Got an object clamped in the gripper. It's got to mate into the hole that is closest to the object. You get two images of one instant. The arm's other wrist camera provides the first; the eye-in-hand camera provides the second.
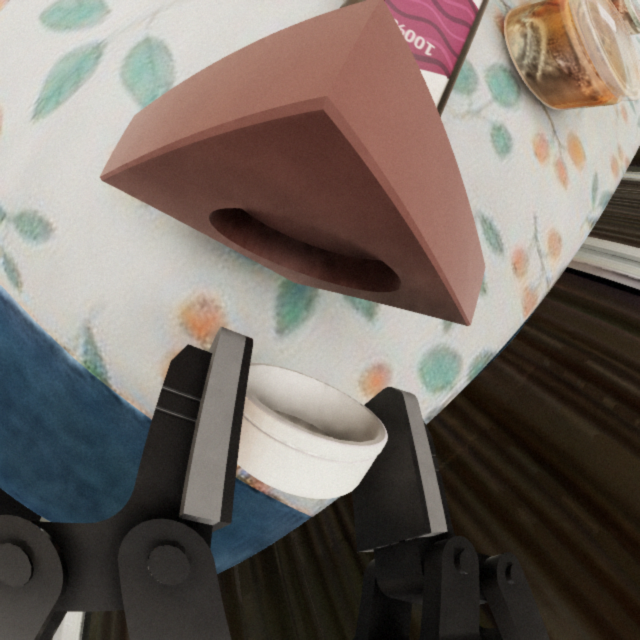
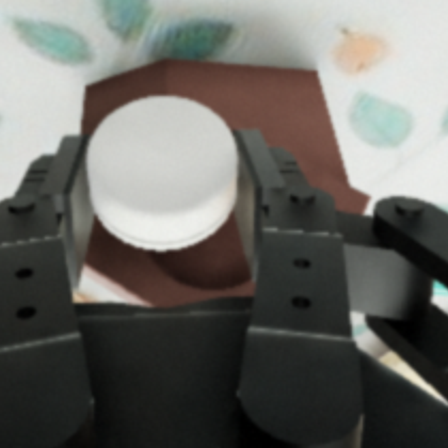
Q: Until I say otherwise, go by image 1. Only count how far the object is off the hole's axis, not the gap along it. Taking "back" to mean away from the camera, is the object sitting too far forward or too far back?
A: too far back
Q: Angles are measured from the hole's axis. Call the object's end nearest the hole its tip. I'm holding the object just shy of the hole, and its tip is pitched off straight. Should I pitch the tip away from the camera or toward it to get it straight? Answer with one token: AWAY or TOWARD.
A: AWAY
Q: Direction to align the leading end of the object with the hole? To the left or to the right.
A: Left
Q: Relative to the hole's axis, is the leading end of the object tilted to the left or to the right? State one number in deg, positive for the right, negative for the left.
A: 4
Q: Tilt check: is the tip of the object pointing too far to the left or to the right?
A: right
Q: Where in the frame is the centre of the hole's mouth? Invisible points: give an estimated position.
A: (303, 255)
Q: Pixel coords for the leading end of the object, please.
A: (312, 399)
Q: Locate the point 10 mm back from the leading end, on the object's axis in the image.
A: (295, 436)
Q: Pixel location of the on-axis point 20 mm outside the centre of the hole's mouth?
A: (271, 344)
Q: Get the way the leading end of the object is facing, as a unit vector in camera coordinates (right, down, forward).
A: [0.40, -0.91, -0.09]
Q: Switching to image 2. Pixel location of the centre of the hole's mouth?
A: (210, 216)
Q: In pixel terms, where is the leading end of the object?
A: (163, 183)
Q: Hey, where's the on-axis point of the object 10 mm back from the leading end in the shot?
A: (162, 161)
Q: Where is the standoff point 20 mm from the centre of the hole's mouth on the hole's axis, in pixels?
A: (213, 191)
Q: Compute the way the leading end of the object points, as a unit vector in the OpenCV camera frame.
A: [0.01, 0.63, 0.77]
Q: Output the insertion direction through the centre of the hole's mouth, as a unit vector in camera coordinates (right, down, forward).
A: [0.02, 0.50, 0.87]
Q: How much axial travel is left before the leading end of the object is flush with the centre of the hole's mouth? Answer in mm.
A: 28.8 mm
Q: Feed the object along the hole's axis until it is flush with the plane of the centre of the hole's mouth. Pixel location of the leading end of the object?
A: (167, 220)
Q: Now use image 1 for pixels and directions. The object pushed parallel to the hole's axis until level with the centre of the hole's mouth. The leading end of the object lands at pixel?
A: (355, 278)
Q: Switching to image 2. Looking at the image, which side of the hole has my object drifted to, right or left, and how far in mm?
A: Left, 13.0 mm
